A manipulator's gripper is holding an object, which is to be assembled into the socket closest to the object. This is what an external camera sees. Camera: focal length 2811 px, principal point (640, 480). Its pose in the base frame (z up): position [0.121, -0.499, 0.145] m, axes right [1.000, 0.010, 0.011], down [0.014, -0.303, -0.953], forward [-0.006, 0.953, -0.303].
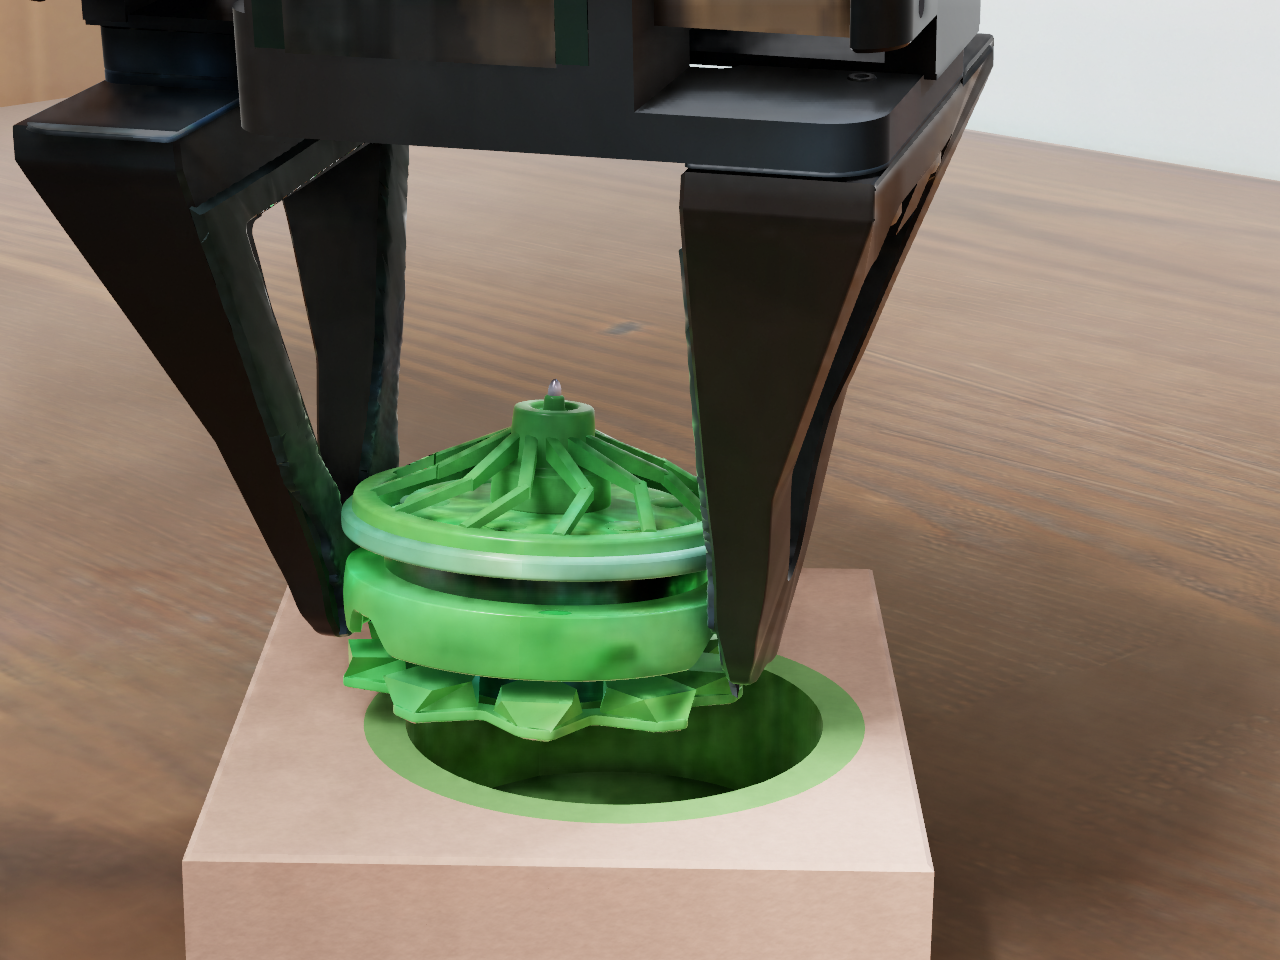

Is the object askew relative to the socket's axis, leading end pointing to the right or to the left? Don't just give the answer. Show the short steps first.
Leading end at (543, 683)
30 mm back along its center line: (552, 448)
If it were straight, that would be at (543, 453)
The difference has a component of 8.2 px to the right
At about 8.17 px/mm, that's 8.2 / 8.17 = 1.0 mm
Its top leans asin(1.0 / 30) = 2° that way, so its leading end points to the left
=> Left
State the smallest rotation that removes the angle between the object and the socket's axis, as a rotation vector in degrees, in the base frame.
[6, -2, 0]
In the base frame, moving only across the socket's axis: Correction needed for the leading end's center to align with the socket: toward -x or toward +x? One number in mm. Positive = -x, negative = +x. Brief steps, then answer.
Move to the right ≈ 8.9 mm, along [1.00, 0.03, 0.00]
Move further from the camera ≈ -2.4 mm, along [-0.03, 1.00, 0.00]
x: 8.9 × 1.0 + -2.4 × -0.03 = 9.0 mm
=> -9.0
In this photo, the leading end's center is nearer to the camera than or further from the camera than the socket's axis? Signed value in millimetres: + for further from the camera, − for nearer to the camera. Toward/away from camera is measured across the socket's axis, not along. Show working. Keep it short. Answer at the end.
Leading end at (543, 683), socket at (613, 718)
Gap along the axis ≈ 3.7 mm
Pushed straight in, it lands at (543, 710)
Its miss has a component of 7.2 px further from the camera
Scale that way ≈ 3.06 px/mm
Offset = 7.2 / 3.06 = 2.4 mm
=> +2.4
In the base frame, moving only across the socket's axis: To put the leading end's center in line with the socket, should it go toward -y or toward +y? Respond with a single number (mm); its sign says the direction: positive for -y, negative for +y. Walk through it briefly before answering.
Move to the right ≈ 8.9 mm, along [1.00, 0.03, 0.00]
Move further from the camera ≈ -2.4 mm, along [-0.03, 1.00, 0.00]
y: 8.9 × 0.03 + -2.4 × 1.0 = -2.1 mm
=> +2.1
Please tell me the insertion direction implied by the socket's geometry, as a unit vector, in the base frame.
[0.00, 0.00, -1.00]
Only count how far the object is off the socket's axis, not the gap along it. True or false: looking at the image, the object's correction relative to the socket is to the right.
True
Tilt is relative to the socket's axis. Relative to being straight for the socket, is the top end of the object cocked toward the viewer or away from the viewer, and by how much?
Away from the viewer, 6°
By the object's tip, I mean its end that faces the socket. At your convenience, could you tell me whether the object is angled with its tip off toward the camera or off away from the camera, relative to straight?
Toward
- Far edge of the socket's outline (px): (611, 642)
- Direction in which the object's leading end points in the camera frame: [-0.04, 0.98, 0.21]
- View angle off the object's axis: 74 deg
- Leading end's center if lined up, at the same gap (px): (614, 690)
